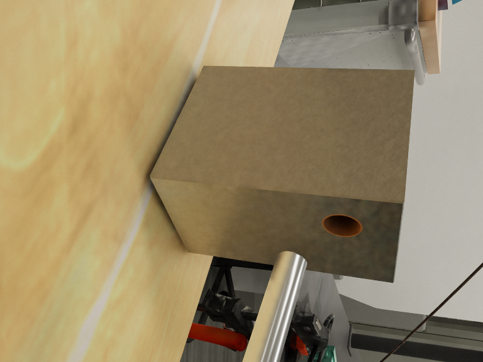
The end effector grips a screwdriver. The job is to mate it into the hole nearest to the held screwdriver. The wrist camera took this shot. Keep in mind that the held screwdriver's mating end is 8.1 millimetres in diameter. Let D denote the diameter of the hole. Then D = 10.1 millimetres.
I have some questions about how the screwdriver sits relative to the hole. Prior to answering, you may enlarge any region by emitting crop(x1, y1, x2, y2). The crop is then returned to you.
crop(180, 140, 400, 360)
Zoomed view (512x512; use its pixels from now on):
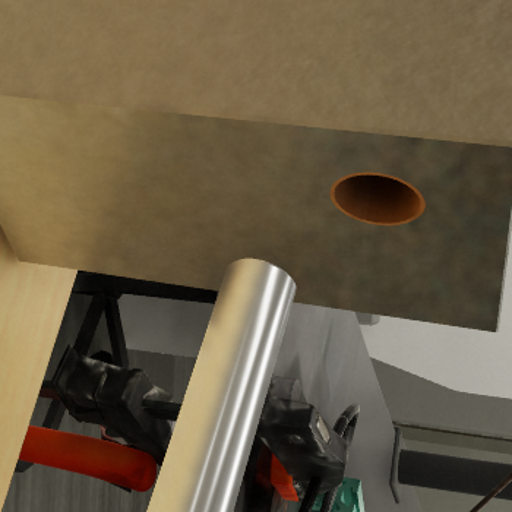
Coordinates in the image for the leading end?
(262,275)
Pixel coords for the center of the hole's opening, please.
(376,199)
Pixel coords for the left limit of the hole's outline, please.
(334,190)
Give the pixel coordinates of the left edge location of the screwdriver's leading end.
(227,265)
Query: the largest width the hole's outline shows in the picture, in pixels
88 px
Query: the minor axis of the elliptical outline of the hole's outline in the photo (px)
47 px
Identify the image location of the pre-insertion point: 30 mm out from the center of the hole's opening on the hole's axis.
(336,439)
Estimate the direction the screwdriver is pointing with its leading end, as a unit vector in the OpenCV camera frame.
[0.32, -0.76, 0.56]
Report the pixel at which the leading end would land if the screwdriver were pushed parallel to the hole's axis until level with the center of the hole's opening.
(286,169)
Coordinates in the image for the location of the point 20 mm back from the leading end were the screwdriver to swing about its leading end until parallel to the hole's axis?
(222,447)
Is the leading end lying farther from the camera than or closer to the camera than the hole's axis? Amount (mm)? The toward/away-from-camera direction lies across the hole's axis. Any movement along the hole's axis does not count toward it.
closer, 2.3 mm
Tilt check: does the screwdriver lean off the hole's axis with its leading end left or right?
right
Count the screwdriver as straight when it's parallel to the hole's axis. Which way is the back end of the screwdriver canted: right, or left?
It's canted left.
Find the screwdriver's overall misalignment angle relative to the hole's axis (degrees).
4 degrees
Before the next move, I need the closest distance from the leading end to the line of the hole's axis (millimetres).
11.2 mm
